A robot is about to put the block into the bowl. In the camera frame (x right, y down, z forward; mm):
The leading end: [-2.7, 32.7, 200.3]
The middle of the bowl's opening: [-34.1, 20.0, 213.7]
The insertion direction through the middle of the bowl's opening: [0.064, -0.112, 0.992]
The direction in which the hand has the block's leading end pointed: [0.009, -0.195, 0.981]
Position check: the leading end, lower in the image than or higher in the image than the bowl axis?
lower

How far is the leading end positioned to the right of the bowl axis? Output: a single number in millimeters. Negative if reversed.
32.3

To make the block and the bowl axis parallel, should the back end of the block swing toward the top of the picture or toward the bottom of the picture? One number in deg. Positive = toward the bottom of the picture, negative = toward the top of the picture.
-5
